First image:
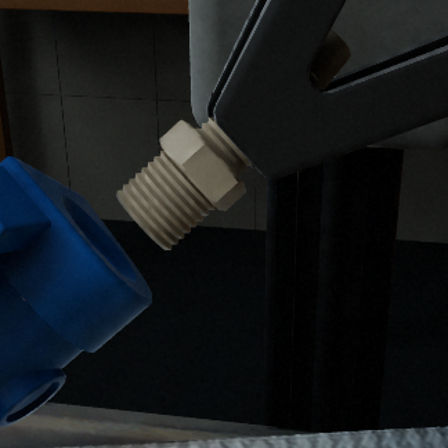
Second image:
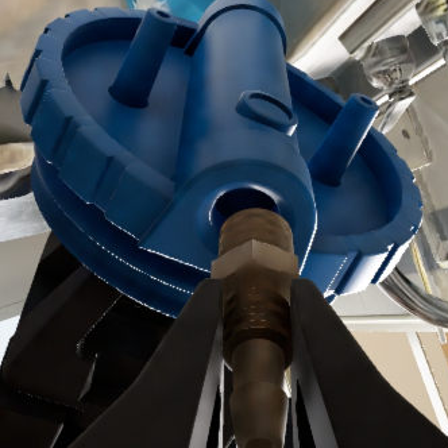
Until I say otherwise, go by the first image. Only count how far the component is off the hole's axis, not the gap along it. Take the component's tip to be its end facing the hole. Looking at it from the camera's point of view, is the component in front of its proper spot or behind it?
front
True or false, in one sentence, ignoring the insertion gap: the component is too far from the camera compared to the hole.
False, it is not too far from the camera.
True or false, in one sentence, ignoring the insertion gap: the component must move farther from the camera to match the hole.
True, it must move farther from the camera.
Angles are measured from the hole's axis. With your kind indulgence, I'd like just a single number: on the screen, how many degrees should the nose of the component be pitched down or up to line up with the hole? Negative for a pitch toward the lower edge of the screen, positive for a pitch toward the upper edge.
+1.8°
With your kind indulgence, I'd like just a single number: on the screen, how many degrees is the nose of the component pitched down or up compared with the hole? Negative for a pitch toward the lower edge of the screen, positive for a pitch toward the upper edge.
-1.8°
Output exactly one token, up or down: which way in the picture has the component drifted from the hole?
down
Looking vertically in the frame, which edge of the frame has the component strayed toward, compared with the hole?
The bottom edge
